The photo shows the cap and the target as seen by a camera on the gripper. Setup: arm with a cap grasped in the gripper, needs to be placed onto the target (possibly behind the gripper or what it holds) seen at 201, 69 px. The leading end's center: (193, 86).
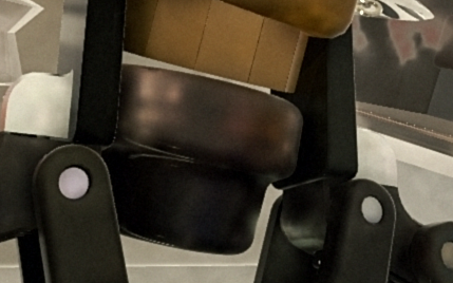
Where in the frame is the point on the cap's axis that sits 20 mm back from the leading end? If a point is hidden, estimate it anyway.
(174, 181)
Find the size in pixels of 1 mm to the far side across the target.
0.1
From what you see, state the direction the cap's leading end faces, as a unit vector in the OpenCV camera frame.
[0.20, -0.97, 0.15]
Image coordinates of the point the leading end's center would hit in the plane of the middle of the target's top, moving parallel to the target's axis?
(197, 68)
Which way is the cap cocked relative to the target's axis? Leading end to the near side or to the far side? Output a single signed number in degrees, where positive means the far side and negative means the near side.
10.1
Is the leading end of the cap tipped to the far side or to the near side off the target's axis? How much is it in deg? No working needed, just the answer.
10.1° to the far side
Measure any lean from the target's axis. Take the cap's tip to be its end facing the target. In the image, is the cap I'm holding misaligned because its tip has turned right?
No
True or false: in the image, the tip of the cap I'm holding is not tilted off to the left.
False
